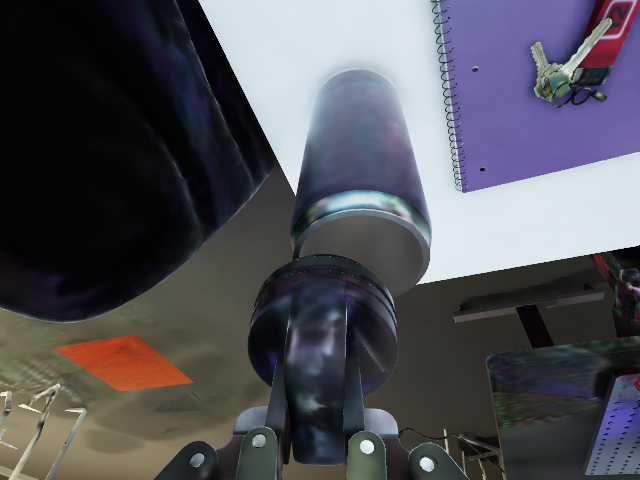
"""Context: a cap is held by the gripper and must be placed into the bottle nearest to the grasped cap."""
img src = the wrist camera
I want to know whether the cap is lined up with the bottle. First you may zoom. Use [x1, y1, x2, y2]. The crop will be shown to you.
[200, 120, 540, 460]
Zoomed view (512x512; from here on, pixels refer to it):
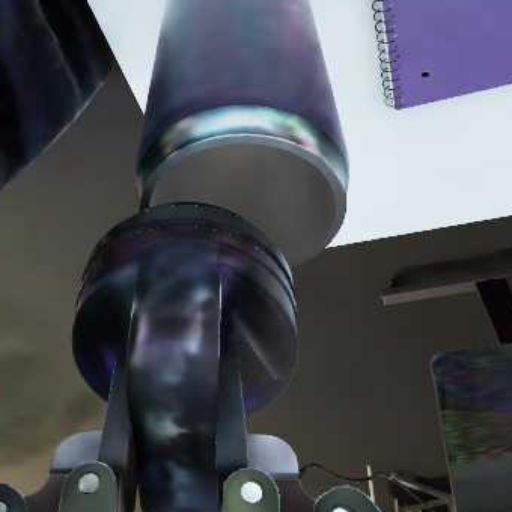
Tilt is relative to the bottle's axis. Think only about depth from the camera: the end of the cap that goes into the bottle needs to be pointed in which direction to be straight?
Toward the camera
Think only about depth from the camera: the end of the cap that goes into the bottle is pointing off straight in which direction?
Away from the camera
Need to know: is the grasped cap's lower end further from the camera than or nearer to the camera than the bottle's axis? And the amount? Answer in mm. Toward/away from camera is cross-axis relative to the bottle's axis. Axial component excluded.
18.8 mm further
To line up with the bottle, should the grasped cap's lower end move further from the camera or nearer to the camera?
Nearer
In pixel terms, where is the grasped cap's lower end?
(188, 279)
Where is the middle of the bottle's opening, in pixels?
(241, 215)
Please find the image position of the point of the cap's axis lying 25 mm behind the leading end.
(185, 326)
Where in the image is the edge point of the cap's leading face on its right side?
(279, 281)
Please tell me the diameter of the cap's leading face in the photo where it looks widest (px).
182
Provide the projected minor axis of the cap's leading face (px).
143
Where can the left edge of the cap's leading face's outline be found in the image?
(98, 277)
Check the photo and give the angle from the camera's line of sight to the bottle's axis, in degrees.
47
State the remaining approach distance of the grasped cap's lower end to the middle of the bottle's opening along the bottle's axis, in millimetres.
16.9 mm
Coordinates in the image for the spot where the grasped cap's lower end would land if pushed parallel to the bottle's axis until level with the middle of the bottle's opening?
(190, 245)
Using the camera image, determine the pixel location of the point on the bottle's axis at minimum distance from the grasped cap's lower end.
(242, 249)
